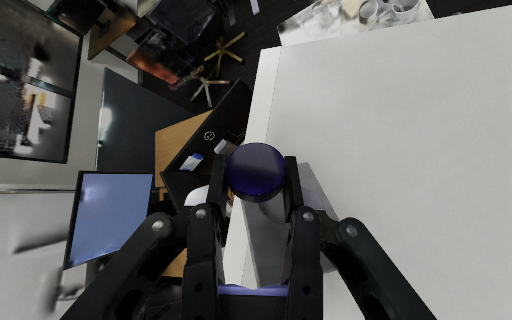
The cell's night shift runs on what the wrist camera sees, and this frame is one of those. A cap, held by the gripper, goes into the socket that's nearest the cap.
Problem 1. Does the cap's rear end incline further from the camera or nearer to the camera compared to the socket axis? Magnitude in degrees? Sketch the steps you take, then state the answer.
If it were straight, the cap would be seen about 35° from end-on
It's seen about 25° from end-on
Its rear end leans 35 - 25 = 10° nearer to the camera, so its leading end points further from the camera
Final answer: Nearer, 10 deg
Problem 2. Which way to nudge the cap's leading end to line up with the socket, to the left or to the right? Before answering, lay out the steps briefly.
Leading end at (255, 176), socket at (281, 199)
Gap along the axis ≈ 33.2 mm
Pushed straight in, it lands at (254, 197)
Its miss has a component of 27.3 px to the left
Scale that way ≈ 1.15 px/mm
Offset = 27.3 / 1.15 = 23.7 mm
Final answer: Right
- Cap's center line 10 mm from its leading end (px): (255, 169)
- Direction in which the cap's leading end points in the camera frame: [-0.01, 0.51, 0.86]
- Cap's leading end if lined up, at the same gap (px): (288, 177)
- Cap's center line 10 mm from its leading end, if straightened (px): (256, 167)
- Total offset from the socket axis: 24.1 mm
